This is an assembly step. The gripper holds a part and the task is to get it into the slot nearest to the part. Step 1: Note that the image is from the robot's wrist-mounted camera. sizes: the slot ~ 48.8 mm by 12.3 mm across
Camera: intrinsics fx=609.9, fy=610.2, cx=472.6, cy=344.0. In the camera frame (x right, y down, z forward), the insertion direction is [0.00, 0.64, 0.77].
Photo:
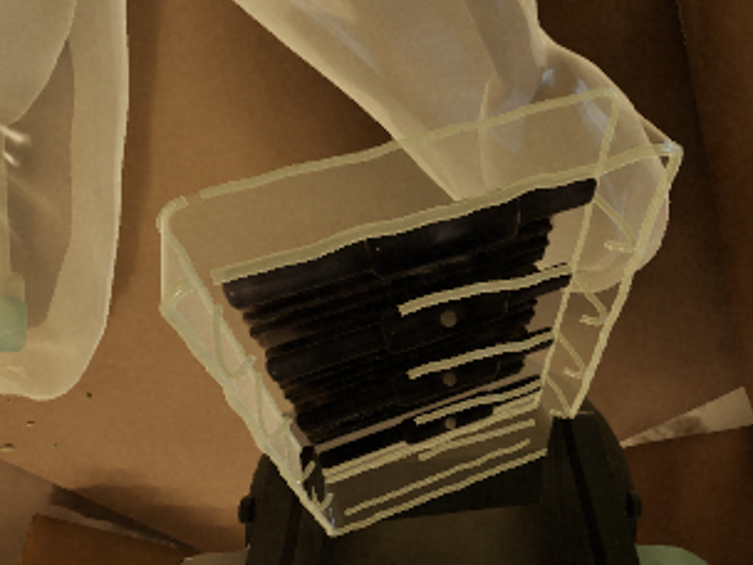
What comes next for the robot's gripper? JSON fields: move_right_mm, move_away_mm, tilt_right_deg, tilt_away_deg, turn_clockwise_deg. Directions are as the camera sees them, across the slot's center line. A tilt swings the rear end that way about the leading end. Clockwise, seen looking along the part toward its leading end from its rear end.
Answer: {"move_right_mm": -0.2, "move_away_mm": 0.1, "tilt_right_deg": 0, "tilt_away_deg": 10, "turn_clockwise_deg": 16}
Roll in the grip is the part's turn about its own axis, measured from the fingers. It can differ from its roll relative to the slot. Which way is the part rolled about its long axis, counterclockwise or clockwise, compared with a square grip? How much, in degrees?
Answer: 20 deg counterclockwise
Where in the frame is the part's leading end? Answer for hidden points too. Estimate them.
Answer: (442, 468)
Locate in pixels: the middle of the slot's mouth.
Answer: (442, 485)
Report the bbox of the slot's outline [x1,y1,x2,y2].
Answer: [319, 447, 565, 528]
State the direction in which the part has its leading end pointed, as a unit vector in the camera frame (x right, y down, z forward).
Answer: [-0.03, 0.51, 0.86]
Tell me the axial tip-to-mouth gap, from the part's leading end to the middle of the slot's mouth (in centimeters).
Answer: 0.74
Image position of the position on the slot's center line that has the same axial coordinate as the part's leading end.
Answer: (441, 467)
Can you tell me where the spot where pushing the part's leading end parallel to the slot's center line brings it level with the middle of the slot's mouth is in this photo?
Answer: (443, 486)
